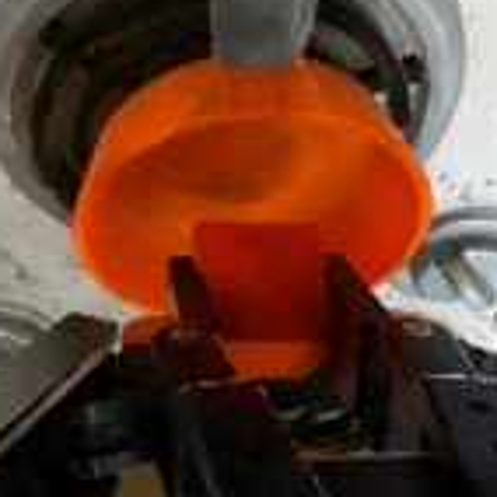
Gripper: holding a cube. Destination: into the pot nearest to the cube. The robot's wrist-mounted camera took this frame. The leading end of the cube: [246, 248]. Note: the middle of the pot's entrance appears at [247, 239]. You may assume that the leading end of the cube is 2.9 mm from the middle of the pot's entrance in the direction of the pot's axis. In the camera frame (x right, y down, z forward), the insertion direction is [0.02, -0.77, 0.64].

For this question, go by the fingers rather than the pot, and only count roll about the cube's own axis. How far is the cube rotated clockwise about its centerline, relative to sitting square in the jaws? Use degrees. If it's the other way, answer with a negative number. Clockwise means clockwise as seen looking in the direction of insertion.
3
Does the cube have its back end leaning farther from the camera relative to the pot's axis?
Yes
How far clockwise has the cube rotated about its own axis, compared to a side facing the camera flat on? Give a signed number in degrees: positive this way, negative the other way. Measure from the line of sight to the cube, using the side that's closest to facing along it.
14
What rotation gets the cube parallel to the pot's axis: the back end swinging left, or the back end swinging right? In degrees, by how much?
0 degrees
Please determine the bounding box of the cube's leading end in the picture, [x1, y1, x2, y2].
[180, 219, 321, 272]
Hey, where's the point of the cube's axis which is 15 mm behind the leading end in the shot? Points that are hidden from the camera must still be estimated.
[252, 304]
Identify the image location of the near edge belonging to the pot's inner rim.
[234, 121]
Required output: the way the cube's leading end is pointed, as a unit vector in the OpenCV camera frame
[-0.01, -0.87, 0.50]
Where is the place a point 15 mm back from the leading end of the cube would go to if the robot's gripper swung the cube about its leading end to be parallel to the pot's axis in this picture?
[251, 299]
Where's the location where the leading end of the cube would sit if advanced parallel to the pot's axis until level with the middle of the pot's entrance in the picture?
[244, 238]
